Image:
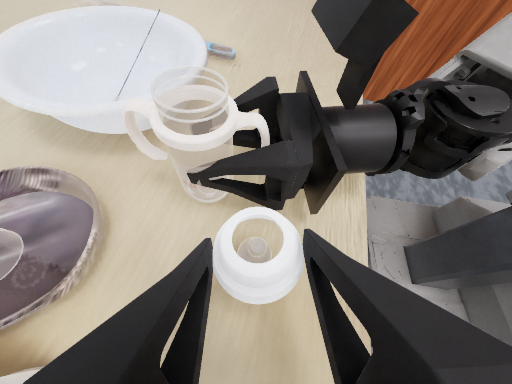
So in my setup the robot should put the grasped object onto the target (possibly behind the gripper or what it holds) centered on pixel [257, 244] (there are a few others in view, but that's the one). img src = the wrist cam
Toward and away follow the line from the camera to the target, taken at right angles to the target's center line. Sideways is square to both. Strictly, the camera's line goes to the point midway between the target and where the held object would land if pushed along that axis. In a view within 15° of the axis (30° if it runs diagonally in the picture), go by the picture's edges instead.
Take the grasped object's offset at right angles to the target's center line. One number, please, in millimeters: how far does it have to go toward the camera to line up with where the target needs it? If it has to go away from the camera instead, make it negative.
-6.9 mm

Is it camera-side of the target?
Yes.

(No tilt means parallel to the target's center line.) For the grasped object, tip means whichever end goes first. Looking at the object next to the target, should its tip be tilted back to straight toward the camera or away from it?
Its tip should be tilted back away from the camera.

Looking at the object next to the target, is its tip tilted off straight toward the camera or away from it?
Its tip is tilted off toward the camera.

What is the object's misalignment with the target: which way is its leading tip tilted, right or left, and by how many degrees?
Right, 7.5 degrees

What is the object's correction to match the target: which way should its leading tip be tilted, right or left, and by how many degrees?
Left, 7.5 degrees

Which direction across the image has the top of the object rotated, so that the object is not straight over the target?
Left
